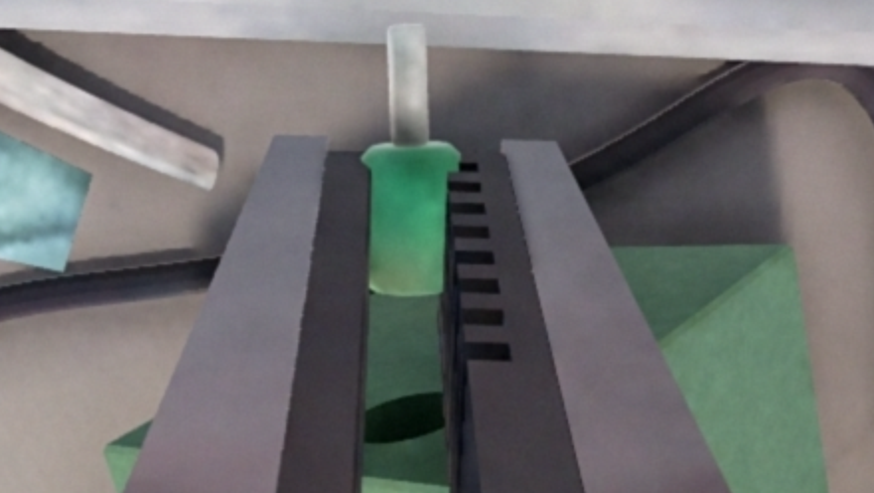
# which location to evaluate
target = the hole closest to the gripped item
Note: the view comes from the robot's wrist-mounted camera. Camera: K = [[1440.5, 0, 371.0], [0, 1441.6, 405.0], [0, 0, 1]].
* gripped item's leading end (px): (414, 286)
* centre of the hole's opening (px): (407, 417)
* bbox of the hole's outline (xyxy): [347, 392, 467, 443]
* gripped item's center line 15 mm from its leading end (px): (407, 51)
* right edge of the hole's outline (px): (467, 402)
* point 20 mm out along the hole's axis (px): (337, 139)

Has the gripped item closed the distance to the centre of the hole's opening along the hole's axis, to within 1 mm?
no
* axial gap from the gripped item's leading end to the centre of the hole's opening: 10 mm
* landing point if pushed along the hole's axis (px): (447, 424)

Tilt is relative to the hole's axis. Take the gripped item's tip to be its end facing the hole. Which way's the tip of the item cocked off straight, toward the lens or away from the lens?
Toward

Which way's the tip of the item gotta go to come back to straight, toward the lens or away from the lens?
Away

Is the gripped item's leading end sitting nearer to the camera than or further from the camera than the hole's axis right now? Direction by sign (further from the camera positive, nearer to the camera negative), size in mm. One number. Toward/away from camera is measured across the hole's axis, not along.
-3

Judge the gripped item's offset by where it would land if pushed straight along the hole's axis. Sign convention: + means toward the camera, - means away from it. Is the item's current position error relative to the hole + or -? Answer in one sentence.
The error is +.

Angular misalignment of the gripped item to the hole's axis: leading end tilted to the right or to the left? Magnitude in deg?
left, 11.5 deg

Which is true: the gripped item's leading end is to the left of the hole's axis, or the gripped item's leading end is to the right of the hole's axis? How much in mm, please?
right, 3 mm

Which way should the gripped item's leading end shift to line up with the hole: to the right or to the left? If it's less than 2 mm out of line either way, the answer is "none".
left
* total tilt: 11.9 deg
